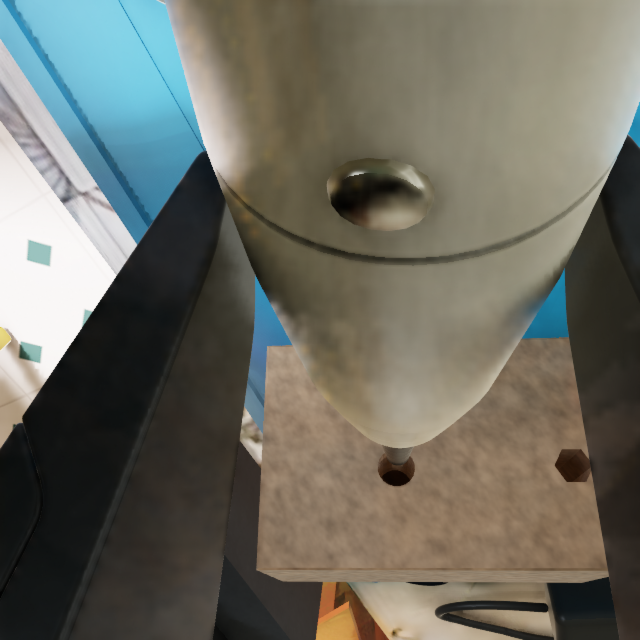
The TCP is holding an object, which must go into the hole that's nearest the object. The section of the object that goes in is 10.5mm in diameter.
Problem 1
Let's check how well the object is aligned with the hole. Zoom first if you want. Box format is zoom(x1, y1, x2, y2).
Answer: zoom(330, 400, 440, 510)
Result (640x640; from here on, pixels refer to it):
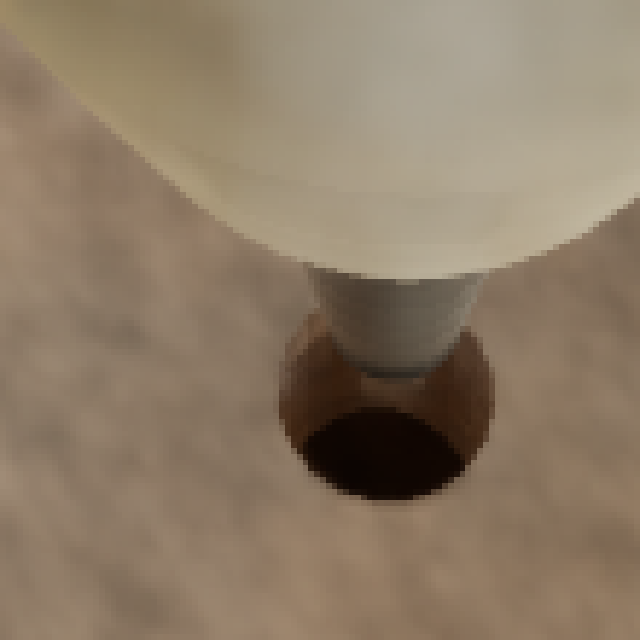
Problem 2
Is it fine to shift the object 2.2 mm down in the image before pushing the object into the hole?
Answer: No. That move goes the wrong way. Shift the object 2.2 mm up in the image. Then guide it straight in.
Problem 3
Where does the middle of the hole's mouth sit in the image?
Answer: (385, 392)
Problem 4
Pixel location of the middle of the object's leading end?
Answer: (393, 312)
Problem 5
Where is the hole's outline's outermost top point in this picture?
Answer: (379, 285)
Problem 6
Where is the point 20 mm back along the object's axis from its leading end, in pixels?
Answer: (396, 199)
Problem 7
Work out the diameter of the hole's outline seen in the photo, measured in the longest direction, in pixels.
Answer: 219
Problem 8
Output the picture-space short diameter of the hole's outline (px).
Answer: 211
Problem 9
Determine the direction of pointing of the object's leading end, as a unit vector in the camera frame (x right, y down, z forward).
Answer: [0.10, 0.42, 0.90]
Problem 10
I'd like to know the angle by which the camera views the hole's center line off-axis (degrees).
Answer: 13
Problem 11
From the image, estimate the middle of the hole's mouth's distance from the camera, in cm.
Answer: 20.5 cm
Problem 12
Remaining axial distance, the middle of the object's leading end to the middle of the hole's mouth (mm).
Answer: Hard to tell when looking along the axis: about 15 to 37 mm. A side view would help.
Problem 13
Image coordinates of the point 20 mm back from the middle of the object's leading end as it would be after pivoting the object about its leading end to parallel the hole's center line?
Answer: (400, 196)
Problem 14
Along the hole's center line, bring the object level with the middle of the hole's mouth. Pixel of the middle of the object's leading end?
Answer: (386, 434)
